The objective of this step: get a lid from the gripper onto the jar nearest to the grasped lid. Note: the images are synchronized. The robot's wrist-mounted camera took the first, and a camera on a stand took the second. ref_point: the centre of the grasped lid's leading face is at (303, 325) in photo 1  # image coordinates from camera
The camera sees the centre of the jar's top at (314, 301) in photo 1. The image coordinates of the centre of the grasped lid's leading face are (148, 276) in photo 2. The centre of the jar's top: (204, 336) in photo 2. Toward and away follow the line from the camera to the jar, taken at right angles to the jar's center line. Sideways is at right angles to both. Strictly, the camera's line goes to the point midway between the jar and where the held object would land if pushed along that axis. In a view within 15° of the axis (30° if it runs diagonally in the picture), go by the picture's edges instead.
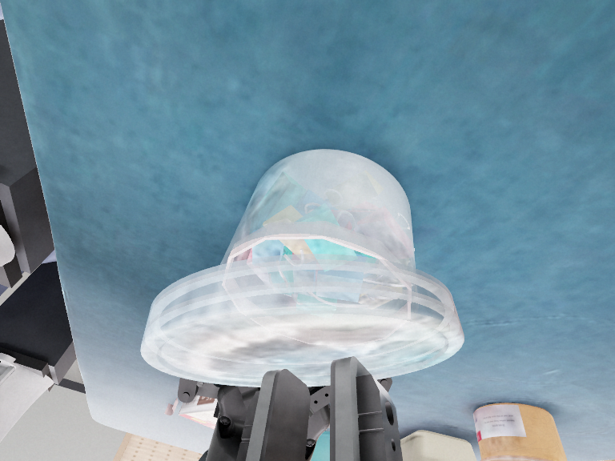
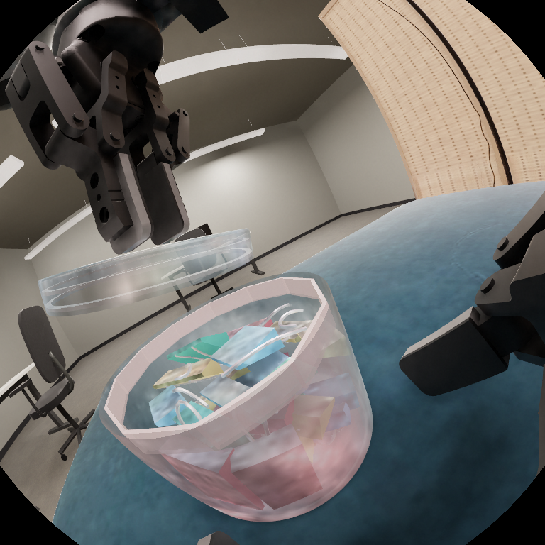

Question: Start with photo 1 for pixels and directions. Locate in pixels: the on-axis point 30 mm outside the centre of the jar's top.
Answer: (303, 361)

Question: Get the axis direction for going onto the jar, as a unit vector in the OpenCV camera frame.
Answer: [0.17, -0.70, 0.70]

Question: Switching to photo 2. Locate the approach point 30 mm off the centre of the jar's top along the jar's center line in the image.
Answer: (163, 264)

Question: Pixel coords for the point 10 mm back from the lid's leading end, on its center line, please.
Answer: (143, 255)

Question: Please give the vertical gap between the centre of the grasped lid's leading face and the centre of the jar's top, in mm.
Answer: 29.4

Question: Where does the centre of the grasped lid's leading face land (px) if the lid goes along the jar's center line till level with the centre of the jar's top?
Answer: (178, 329)

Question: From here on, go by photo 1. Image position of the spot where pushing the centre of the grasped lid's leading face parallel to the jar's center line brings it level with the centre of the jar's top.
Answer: (315, 262)

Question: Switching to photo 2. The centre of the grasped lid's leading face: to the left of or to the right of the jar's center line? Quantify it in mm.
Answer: 7.9 mm left

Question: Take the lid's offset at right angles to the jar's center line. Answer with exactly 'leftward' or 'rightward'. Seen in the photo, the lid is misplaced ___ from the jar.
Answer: leftward

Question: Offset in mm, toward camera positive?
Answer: -29.0 mm

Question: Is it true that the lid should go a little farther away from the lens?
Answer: No

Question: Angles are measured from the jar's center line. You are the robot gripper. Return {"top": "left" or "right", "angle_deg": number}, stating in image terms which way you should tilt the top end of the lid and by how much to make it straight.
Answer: {"top": "left", "angle_deg": 14}

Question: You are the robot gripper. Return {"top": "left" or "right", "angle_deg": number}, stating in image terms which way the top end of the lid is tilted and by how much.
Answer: {"top": "right", "angle_deg": 14}

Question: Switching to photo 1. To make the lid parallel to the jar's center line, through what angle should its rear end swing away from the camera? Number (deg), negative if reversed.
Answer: -9
